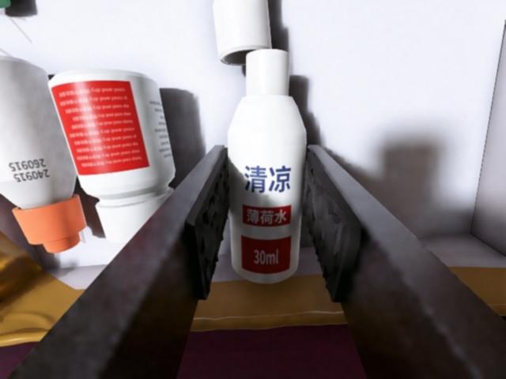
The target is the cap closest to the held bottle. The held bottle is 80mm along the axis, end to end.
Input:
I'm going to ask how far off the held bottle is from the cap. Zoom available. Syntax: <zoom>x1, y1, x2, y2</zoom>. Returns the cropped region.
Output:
<zoom>130, 0, 360, 230</zoom>
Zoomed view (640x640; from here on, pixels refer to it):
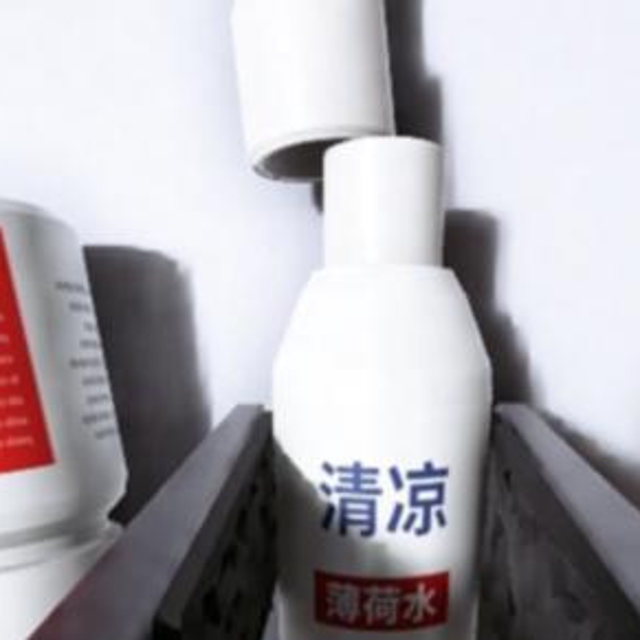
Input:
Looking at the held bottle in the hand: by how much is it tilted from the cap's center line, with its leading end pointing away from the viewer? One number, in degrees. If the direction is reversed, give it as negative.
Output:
-1
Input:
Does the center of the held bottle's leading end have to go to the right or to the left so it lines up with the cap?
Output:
Left
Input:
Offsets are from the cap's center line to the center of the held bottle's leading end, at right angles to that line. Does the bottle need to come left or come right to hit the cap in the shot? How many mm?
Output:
Left, 8 mm
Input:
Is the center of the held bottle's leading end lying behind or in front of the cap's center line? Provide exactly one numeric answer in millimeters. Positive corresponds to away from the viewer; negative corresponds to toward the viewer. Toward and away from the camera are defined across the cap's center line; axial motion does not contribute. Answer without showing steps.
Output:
-5
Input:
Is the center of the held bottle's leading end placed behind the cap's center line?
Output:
No
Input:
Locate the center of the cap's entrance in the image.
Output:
(322, 161)
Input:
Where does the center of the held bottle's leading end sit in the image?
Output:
(384, 153)
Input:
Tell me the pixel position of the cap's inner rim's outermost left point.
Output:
(264, 169)
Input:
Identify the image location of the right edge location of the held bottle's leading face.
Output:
(446, 153)
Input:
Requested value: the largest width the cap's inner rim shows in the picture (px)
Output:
117
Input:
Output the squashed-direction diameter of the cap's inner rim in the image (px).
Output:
36
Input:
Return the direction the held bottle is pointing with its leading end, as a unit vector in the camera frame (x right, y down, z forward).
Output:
[0.00, -0.96, -0.29]
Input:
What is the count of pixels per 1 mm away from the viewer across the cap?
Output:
2.5
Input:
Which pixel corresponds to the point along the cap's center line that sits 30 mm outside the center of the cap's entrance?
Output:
(346, 403)
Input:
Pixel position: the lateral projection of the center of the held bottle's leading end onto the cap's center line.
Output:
(323, 173)
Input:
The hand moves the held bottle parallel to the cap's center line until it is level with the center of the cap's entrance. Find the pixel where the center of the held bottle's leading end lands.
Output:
(383, 141)
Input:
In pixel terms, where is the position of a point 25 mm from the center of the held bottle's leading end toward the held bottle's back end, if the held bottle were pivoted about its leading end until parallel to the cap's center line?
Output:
(400, 371)
